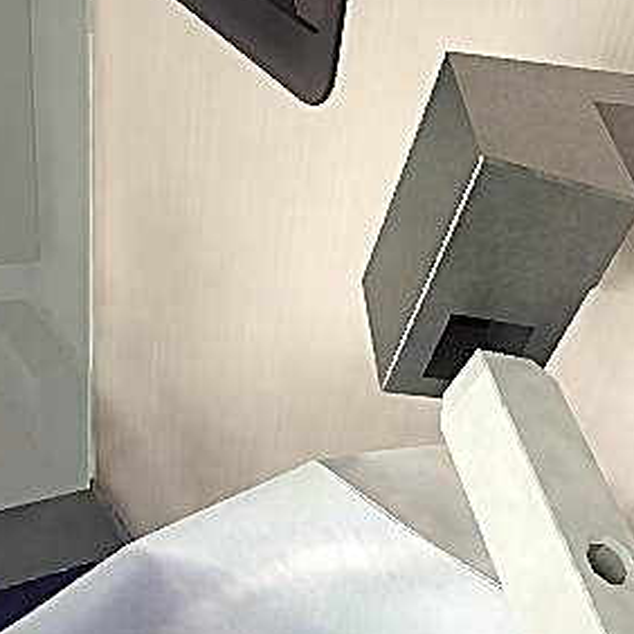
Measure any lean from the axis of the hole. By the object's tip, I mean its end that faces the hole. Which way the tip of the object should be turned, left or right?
It should be turned to the right.

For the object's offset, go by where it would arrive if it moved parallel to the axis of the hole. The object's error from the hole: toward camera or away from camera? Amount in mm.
Toward camera, 2 mm.

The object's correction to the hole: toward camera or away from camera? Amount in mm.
Away from camera, 2 mm.

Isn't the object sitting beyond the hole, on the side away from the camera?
No

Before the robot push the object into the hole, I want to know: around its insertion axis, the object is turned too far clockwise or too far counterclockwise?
Too far clockwise

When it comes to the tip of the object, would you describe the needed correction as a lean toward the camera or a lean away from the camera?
Away
